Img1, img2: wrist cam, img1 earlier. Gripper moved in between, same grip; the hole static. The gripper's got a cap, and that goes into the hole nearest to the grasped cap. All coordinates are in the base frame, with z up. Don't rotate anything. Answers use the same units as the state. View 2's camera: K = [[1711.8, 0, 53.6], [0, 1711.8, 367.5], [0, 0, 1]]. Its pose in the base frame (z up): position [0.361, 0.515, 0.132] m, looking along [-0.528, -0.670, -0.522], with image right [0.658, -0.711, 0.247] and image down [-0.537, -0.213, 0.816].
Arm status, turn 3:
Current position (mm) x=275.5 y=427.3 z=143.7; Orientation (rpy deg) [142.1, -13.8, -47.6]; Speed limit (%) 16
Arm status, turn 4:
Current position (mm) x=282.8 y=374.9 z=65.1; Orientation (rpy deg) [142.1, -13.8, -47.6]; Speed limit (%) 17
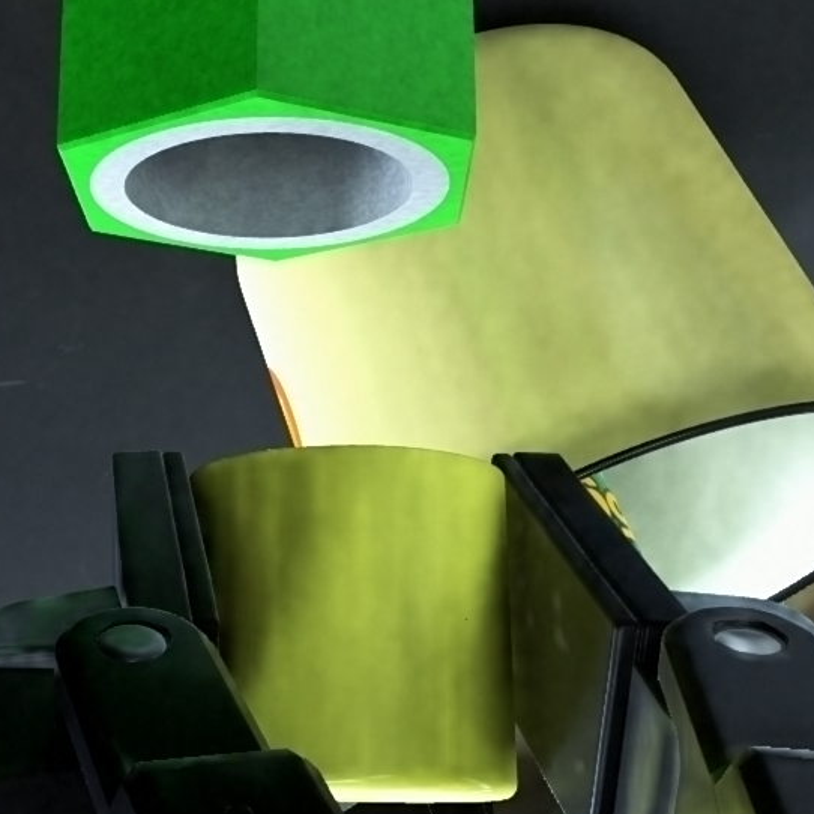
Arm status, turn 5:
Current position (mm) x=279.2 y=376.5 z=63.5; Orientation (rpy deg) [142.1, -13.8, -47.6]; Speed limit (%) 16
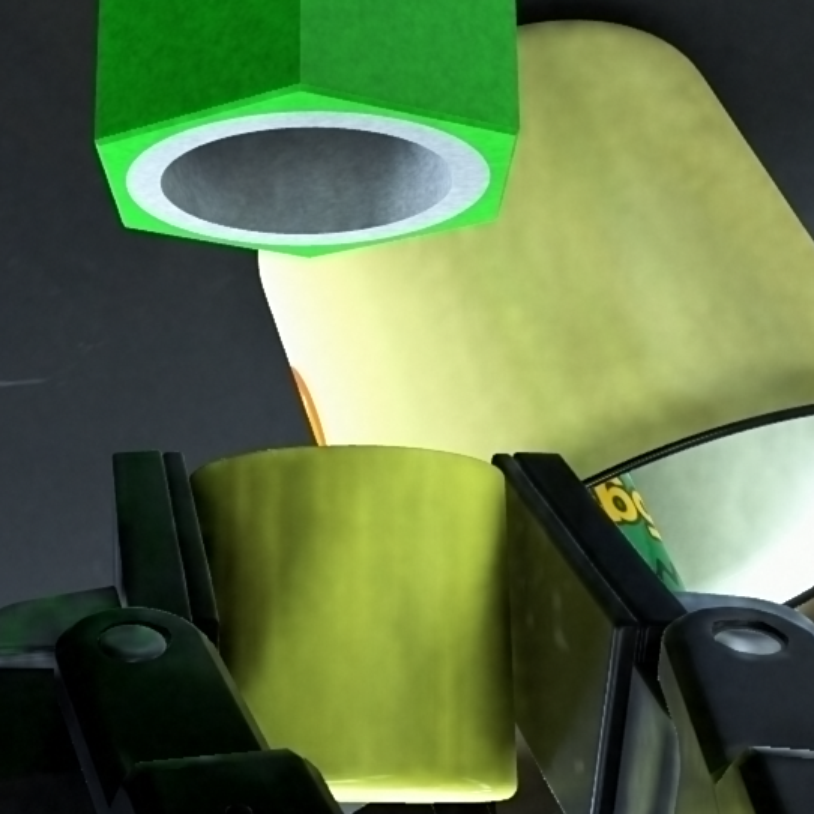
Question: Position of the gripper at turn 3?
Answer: x=275.5 y=427.3 z=143.7
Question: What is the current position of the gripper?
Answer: x=279.2 y=376.5 z=63.5
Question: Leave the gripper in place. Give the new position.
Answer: x=279.2 y=376.5 z=63.5
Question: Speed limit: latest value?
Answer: 16%
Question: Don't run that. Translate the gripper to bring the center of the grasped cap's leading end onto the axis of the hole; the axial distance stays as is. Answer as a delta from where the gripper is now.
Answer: x=-7.7 y=-4.9 z=-3.4
